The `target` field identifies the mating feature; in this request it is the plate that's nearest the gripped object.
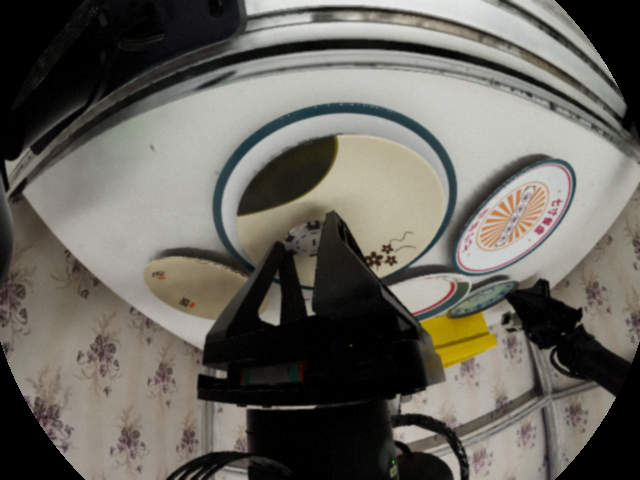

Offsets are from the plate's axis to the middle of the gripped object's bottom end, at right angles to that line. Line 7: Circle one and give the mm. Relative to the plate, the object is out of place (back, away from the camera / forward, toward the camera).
Forward, toward the camera, 11.5 mm
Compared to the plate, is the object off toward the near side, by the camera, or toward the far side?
Toward the near side, 11.5 mm.
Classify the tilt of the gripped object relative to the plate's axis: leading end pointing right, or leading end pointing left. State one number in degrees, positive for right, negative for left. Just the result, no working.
-5.6
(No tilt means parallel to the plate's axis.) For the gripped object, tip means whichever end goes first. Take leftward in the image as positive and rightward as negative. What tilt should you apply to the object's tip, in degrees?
-5.6°
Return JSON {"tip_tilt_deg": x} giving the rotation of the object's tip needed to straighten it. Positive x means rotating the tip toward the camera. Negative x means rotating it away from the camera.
{"tip_tilt_deg": -9.2}
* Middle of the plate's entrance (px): x=345, y=235
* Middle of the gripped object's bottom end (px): x=313, y=238
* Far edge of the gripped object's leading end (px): x=316, y=252
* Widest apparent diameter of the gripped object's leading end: 59 px
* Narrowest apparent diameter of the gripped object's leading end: 31 px
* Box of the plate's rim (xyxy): [240, 139, 441, 285]
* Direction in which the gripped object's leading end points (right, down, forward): [-0.18, -0.84, 0.51]
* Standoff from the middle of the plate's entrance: 9.2 mm
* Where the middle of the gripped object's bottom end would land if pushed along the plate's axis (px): x=312, y=228
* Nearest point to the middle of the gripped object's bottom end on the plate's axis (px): x=347, y=245
